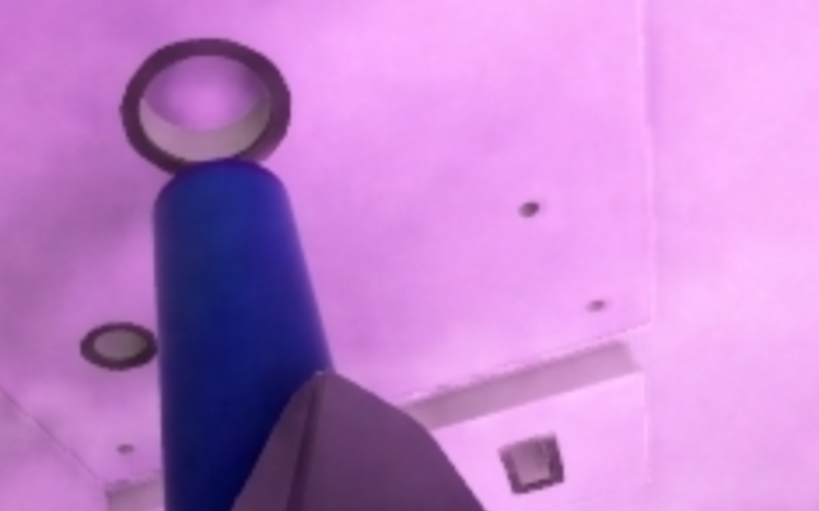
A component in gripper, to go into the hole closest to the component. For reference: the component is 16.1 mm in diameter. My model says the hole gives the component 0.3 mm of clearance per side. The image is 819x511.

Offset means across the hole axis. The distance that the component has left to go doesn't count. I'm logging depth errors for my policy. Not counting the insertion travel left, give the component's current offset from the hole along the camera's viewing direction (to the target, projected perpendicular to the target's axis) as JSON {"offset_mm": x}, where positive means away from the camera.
{"offset_mm": 2}

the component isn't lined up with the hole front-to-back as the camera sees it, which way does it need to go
forward, toward the camera

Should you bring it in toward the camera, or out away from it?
In toward the camera

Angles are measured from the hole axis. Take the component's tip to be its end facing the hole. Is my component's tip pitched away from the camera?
Yes.
